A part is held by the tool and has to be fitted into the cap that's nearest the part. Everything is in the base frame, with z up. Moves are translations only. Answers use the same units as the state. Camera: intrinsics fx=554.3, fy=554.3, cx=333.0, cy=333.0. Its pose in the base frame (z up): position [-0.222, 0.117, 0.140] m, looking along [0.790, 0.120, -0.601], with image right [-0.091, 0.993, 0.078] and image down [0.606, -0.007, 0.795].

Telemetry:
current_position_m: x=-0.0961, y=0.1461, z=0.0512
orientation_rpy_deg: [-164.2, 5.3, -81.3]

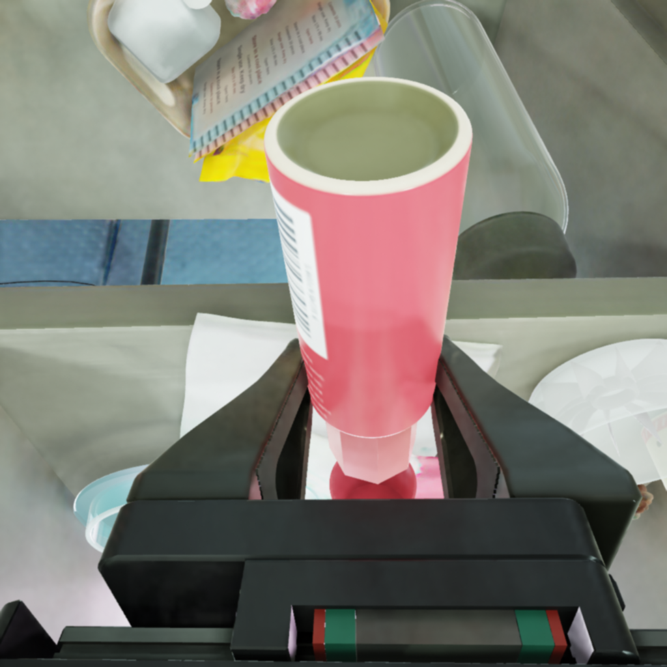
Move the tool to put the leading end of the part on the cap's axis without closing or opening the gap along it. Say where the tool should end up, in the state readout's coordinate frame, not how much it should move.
x=-0.0959, y=0.1457, z=0.0480

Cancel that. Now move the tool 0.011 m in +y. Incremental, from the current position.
x=0.0000, y=0.0110, z=0.0000

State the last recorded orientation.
[-164.2, 5.3, -81.3]
